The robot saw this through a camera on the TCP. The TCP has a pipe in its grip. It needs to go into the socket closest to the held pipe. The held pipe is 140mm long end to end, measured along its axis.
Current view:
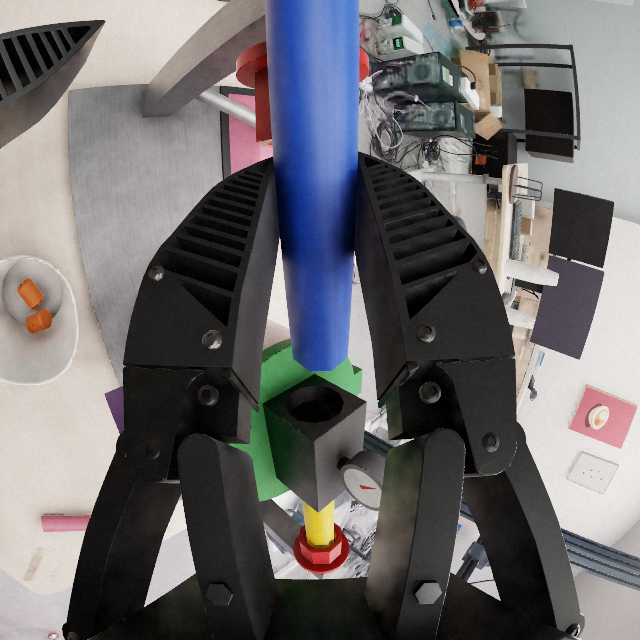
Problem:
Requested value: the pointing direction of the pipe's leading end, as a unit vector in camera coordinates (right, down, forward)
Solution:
[0.02, 0.75, 0.66]

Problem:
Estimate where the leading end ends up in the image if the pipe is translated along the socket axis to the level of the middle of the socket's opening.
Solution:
[321, 418]

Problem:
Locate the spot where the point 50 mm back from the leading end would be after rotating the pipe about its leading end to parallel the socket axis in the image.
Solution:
[317, 229]

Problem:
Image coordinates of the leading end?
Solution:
[320, 352]

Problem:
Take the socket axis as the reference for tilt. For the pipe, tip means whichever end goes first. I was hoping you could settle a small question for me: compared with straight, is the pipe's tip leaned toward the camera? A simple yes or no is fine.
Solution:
No

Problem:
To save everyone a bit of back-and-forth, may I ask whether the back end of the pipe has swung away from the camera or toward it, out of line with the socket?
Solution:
Toward

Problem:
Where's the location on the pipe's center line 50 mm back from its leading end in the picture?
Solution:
[317, 242]

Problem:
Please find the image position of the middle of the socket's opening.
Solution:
[314, 403]

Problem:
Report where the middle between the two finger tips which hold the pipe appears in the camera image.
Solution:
[315, 189]

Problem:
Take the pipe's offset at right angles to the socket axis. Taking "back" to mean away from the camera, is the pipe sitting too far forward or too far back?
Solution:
too far forward

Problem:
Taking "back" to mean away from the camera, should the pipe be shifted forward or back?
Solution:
back

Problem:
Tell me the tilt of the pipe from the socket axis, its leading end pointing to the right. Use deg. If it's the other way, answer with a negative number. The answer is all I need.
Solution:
0

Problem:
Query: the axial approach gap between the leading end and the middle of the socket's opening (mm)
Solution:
37.1 mm
